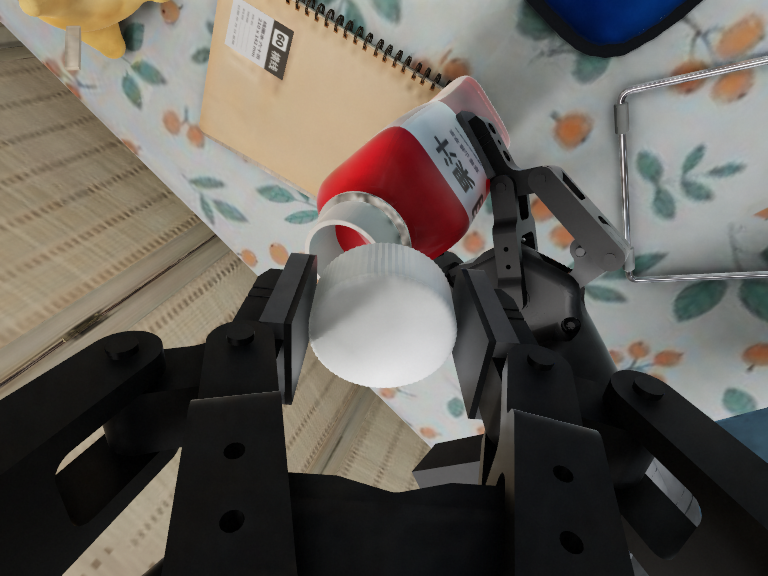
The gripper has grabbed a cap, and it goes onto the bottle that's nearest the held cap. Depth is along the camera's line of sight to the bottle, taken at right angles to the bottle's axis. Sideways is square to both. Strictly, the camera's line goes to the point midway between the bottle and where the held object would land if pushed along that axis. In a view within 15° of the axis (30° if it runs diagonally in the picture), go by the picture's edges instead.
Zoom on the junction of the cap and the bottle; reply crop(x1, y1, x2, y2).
crop(200, 110, 570, 480)
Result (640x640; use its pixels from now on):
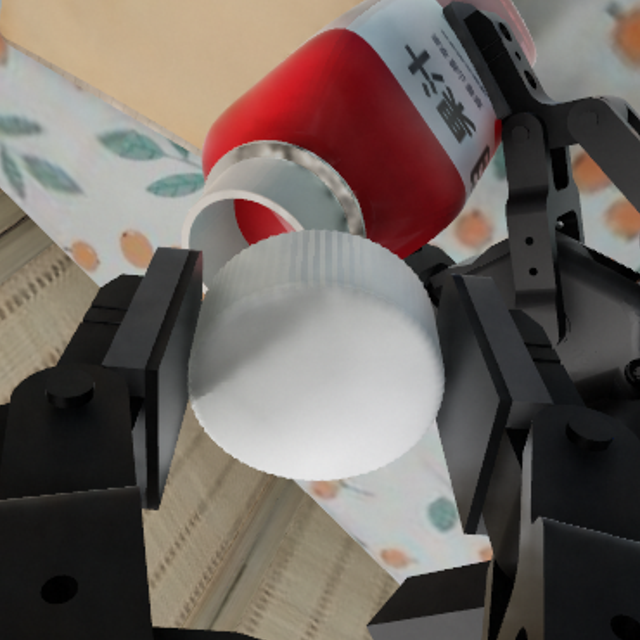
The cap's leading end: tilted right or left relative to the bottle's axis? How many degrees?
left, 17°
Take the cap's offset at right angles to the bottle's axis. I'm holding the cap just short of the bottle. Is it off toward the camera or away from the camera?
It's off toward the camera.
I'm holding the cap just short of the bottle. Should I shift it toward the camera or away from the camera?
I should shift it away from the camera.
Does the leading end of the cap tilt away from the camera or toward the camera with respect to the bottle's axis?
away
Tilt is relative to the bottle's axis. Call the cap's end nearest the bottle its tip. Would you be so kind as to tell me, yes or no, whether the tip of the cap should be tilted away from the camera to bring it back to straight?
No
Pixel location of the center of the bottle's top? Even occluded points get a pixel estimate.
(248, 262)
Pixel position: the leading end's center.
(316, 332)
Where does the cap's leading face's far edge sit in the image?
(262, 407)
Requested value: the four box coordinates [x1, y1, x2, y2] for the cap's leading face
[199, 228, 434, 418]
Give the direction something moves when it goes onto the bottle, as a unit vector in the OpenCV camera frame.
[0.36, -0.54, 0.76]
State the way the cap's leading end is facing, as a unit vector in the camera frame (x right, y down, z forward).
[0.01, -0.57, 0.82]
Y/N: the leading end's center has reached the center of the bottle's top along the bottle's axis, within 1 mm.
no
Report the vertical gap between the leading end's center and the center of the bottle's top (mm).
24.1 mm
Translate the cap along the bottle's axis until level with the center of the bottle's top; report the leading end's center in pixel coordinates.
(360, 263)
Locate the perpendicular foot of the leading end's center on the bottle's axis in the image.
(193, 325)
